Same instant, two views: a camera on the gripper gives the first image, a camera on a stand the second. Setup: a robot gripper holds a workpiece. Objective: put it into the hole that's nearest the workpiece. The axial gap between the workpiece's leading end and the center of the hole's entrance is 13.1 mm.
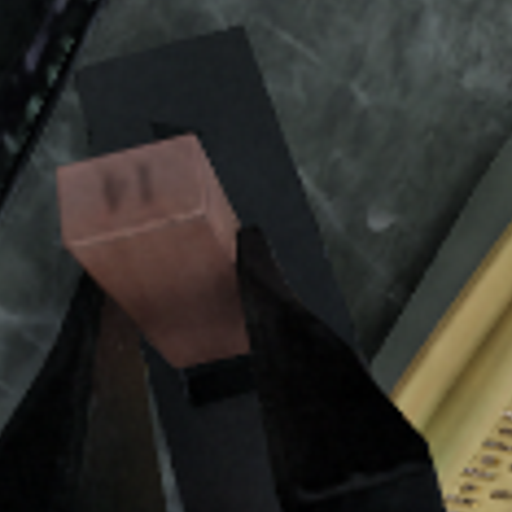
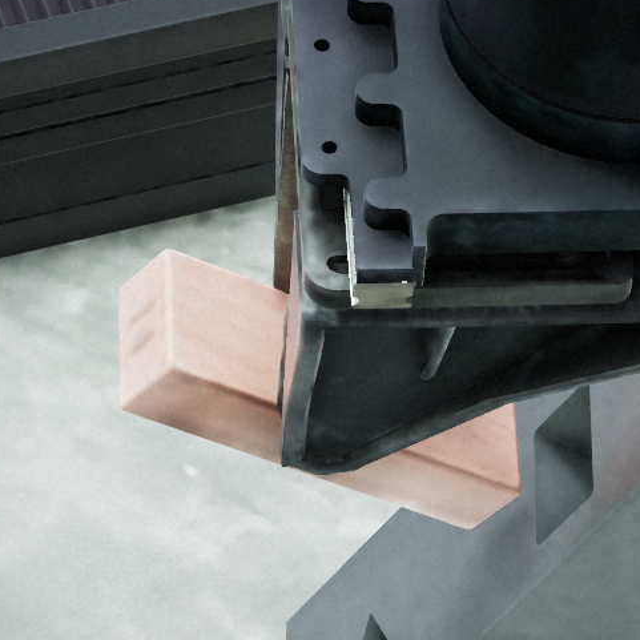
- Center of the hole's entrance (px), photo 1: (238, 358)
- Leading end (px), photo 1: (222, 326)
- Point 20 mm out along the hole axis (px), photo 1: (231, 325)
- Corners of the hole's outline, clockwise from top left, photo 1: (171, 341), (283, 310), (305, 376), (190, 409)
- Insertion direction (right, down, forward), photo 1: [0.11, 0.63, 0.77]
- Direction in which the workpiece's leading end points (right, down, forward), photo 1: [0.22, 0.54, 0.81]
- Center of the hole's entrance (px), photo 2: (563, 461)
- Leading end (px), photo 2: (492, 453)
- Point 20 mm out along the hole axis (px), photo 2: (470, 421)
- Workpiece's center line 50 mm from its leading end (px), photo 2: (264, 371)
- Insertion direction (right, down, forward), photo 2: [0.85, 0.38, 0.37]
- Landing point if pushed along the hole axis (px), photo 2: (552, 479)
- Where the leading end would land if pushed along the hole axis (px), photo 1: (226, 348)
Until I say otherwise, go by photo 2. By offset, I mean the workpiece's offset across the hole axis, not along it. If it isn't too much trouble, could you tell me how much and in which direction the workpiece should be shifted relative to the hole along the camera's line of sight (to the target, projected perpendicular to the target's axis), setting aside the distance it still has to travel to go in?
1 mm toward the camera
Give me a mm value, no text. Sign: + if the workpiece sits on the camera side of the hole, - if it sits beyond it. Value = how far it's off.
-1
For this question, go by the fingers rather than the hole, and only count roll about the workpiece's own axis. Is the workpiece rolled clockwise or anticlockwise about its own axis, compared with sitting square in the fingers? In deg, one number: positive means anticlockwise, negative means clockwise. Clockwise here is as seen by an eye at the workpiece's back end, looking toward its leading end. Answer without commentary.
-1.6
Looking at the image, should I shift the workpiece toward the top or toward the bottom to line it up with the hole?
Shift it toward the top of the image.
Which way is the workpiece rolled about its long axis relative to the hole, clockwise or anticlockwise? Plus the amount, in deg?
Clockwise, 6.0 degrees
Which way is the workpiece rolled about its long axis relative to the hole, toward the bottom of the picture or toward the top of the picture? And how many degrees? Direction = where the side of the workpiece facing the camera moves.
Down, 6.0 degrees
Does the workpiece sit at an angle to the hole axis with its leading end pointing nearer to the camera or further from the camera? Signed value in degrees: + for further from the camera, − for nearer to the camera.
+8.3
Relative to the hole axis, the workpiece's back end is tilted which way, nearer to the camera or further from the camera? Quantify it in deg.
Nearer, 8.3 degrees
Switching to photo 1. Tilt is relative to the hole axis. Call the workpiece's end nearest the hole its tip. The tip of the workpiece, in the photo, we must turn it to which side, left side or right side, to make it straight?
left
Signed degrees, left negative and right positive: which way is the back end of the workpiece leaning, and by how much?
-7.8°
